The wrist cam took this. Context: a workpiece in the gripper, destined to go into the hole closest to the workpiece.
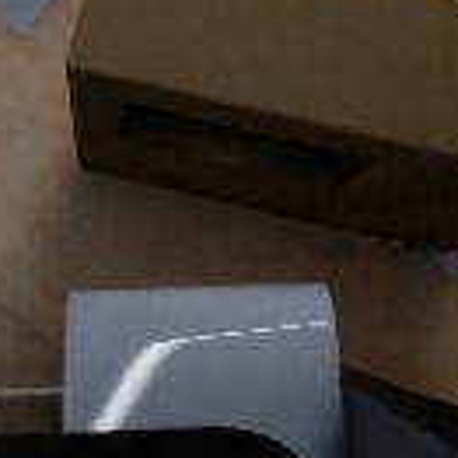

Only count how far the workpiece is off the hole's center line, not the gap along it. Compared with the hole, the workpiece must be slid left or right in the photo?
Right
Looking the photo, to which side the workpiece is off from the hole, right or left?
Left
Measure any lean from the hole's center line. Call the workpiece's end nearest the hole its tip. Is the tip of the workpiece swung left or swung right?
It's swung left.
